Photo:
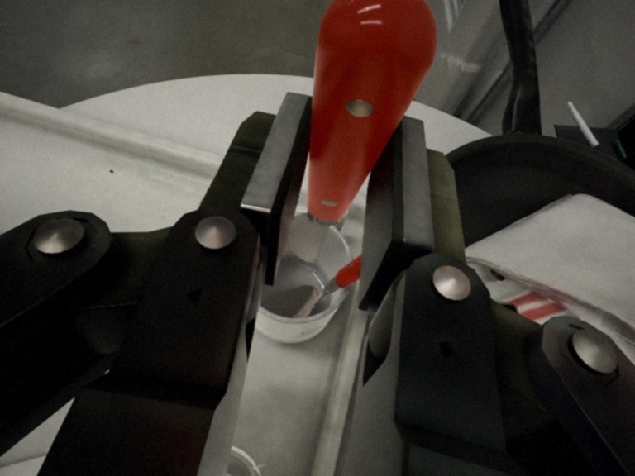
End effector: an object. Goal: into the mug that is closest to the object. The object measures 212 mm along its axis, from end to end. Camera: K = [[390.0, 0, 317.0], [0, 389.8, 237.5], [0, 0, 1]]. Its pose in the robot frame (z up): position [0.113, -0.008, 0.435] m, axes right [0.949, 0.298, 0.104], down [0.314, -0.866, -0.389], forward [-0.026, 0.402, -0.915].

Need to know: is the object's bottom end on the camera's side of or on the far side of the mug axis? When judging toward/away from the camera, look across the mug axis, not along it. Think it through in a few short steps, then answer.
Bottom at [306, 260], mug at [296, 264]
Gap along the axis ≈ 14.4 mm
Pushed straight in, it lands at [304, 267]
Its miss has a component of 2.0 px towards the camera
Scale that way ≈ 1.37 px/mm
Offset = 2.0 / 1.37 = 1.5 mm
Answer: Camera's side
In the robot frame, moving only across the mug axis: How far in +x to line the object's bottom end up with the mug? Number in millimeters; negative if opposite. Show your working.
Move right ≈ -6.1 mm, along [0.99, 0.14, 0.00]
Move away from the camera ≈ 1.4 mm, along [-0.14, 0.99, 0.00]
x: -6.1 × 0.99 + 1.4 × -0.14 = -6.2 mm
Answer: -6.2
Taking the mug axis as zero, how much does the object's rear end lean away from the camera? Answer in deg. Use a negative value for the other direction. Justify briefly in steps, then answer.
If it were straight, the object would be seen about 20° from end-on
It's seen about 10° from end-on
Its rear end leans 20 - 10 = 10° towards the camera, so its bottom points away from the camera
Answer: -10
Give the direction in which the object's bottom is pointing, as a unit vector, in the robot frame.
[-0.03, 0.18, -0.98]
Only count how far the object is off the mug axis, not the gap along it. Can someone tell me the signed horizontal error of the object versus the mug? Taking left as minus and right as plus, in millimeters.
+6.1 mm
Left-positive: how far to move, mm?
6.1 mm
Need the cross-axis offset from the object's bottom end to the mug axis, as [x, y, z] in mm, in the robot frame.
[-6.3, 0.6, 0.0]
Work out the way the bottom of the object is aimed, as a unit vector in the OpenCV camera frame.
[-0.07, 0.22, 0.97]
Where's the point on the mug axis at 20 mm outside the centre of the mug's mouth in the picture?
[297, 253]
